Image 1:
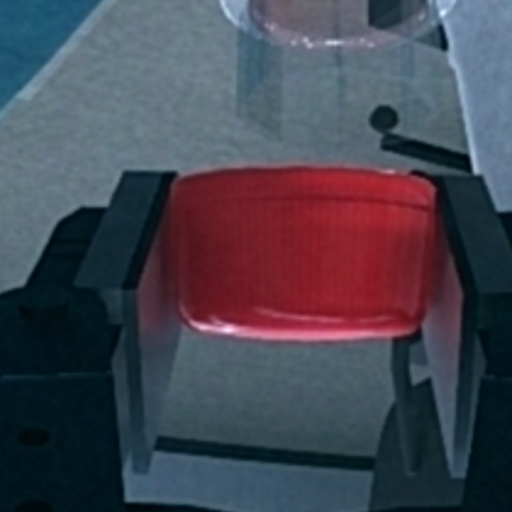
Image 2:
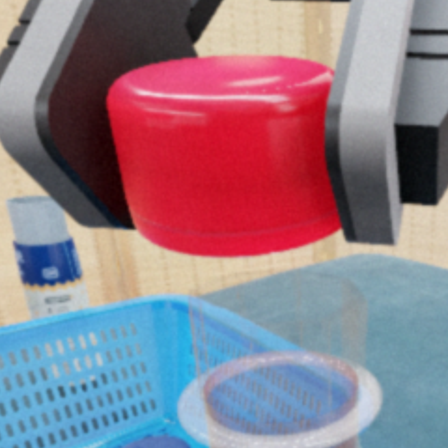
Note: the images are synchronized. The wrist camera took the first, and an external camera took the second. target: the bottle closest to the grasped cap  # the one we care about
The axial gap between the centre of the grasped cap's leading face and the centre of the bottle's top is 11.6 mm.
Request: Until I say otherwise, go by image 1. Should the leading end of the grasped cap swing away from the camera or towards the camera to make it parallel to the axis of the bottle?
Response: away
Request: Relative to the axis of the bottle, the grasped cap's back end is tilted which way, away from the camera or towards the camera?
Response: away
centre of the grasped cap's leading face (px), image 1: (303, 186)
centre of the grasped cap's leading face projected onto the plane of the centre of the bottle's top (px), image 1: (303, 98)
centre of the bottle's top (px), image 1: (339, 112)
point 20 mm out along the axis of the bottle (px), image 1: (341, 262)
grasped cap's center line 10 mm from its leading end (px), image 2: (239, 136)
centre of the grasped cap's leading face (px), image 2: (251, 207)
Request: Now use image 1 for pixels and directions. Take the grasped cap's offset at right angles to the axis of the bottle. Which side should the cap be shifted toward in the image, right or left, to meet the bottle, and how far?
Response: Right, 5 mm
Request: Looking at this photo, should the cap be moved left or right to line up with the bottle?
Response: It should be moved right.
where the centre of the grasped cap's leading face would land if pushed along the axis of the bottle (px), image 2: (257, 283)
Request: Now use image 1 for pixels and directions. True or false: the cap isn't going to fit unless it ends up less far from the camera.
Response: False
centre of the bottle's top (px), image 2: (277, 294)
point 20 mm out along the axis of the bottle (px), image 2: (269, 150)
